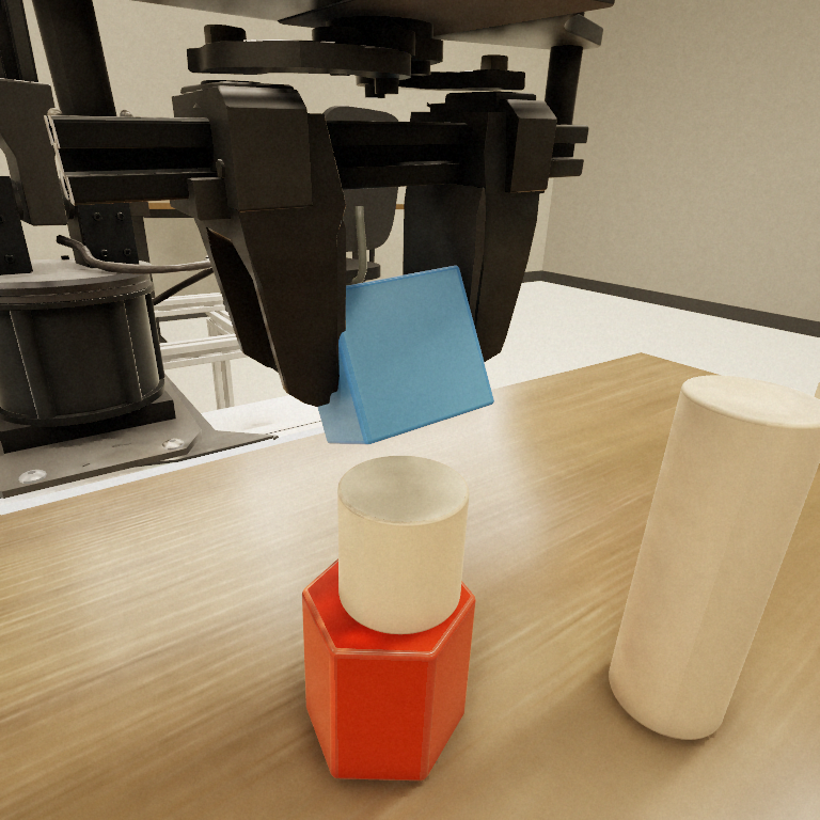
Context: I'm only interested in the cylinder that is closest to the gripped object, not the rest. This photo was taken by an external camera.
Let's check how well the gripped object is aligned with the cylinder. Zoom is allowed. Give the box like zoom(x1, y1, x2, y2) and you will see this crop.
zoom(230, 210, 590, 570)
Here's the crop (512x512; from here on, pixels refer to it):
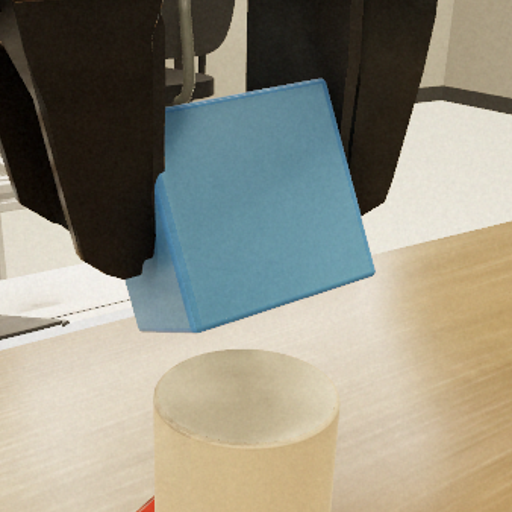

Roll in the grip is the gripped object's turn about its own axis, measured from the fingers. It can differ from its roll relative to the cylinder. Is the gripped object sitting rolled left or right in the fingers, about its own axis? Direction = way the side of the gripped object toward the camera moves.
Left

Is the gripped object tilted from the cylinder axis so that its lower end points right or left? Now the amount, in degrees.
17° right

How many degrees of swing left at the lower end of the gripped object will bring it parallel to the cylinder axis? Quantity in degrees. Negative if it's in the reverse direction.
17
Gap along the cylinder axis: 14 mm
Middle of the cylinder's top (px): [246, 391]
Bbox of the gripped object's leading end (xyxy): [135, 274, 379, 335]
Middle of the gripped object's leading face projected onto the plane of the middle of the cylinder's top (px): [247, 389]

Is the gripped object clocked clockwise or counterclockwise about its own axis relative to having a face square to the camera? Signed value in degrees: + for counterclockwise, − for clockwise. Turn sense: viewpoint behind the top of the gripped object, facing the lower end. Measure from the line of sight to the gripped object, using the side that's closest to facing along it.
24

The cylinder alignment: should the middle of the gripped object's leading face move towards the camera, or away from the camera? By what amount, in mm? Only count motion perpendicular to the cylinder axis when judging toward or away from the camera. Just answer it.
1 mm towards
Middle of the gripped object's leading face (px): [250, 306]
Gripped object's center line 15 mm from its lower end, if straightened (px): [253, 209]
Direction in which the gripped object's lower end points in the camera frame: [0.27, 0.96, 0.06]

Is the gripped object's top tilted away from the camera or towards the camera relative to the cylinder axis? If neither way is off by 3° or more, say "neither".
Away

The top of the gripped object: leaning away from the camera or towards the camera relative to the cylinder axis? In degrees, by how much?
19° away
